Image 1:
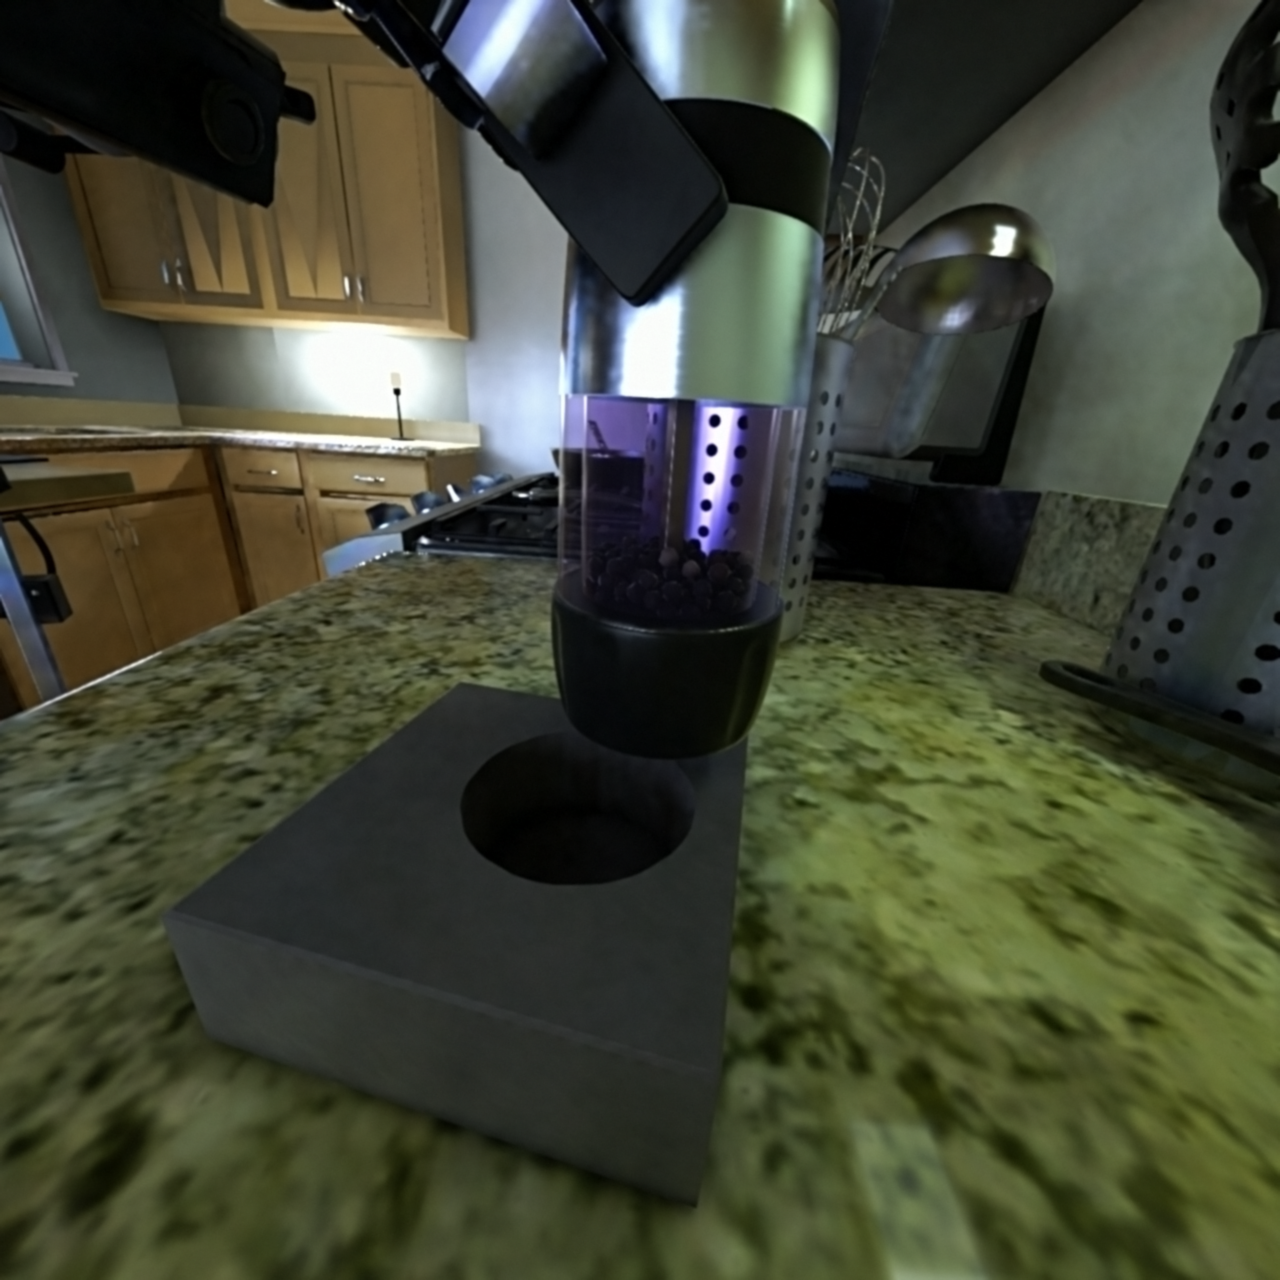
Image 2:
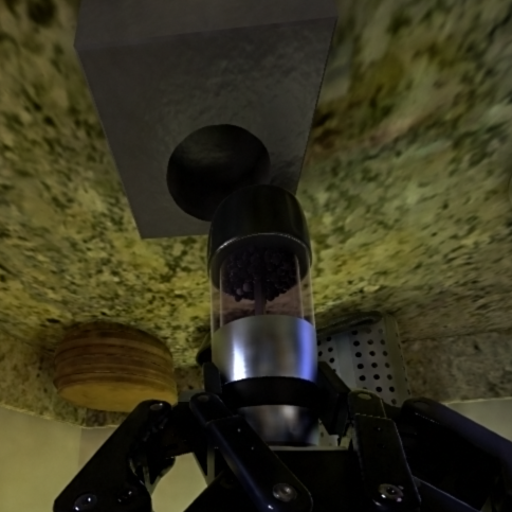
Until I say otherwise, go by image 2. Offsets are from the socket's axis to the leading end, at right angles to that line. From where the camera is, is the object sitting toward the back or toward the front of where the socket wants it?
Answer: back
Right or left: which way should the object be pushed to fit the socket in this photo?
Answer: It should be pushed to the left.
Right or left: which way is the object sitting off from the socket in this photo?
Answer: right
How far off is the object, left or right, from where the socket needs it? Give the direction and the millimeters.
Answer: 21.0 mm right
